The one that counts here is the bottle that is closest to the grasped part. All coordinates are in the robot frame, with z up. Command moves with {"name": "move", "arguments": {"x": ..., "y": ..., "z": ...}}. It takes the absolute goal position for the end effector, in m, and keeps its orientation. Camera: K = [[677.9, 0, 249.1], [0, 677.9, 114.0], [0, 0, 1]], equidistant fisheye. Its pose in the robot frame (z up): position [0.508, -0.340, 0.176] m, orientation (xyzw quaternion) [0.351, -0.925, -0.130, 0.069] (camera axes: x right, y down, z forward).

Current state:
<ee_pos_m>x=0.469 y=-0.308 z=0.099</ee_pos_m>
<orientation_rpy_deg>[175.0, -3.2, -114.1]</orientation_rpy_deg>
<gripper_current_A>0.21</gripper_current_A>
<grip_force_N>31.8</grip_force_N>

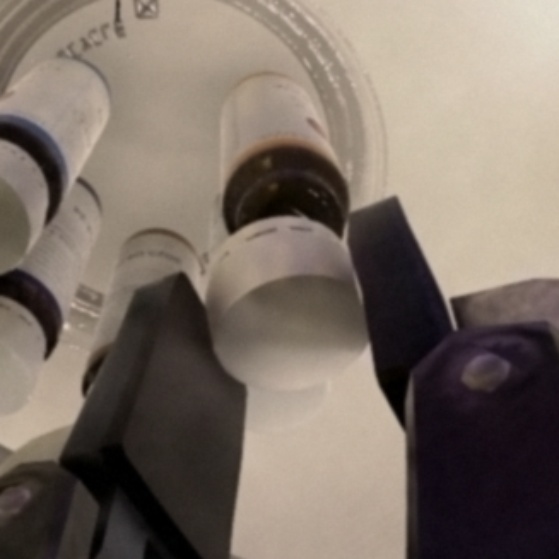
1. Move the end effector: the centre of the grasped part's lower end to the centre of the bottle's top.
{"name": "move", "arguments": {"x": 0.465, "y": -0.309, "z": 0.081}}
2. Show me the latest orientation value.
[175.0, -3.2, -114.1]
